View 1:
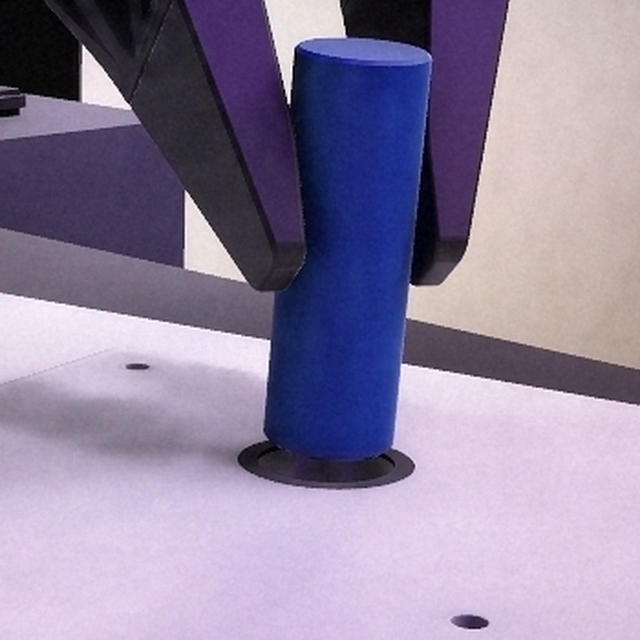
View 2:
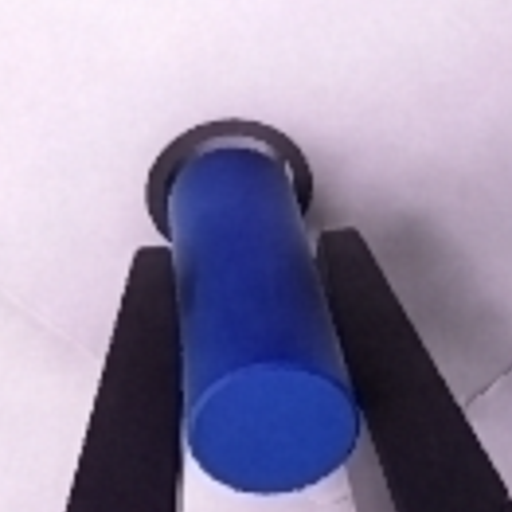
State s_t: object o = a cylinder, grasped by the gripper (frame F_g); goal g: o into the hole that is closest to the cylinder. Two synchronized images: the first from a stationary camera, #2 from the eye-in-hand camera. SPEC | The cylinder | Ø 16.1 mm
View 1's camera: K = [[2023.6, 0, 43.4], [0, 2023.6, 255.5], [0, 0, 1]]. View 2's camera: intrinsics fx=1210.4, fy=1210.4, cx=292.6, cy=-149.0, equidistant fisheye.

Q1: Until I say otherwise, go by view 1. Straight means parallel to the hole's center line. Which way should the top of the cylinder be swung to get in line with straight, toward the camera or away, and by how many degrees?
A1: Away from the camera, 4.0°
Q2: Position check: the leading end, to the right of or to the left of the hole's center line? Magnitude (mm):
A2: 0 mm
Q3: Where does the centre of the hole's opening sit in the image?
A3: (325, 461)
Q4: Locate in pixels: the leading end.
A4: (327, 438)
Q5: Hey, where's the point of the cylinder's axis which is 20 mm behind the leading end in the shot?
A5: (341, 285)
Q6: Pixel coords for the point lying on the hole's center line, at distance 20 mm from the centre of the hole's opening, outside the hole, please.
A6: (331, 305)
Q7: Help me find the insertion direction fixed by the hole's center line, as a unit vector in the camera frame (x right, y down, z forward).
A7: [-0.01, 0.98, 0.20]
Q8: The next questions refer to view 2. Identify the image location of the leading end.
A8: (231, 201)
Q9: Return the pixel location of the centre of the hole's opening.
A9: (229, 192)
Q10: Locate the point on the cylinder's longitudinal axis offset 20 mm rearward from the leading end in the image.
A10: (245, 279)
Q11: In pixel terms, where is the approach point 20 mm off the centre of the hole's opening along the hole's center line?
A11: (248, 279)
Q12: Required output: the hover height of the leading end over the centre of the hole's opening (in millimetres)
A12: 3
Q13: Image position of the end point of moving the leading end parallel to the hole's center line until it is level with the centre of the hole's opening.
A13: (229, 189)
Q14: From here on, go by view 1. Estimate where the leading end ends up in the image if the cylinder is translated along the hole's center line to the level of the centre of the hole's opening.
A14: (327, 462)
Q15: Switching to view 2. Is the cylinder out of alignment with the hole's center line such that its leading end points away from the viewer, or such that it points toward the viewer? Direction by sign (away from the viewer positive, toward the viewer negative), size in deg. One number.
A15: 4.8
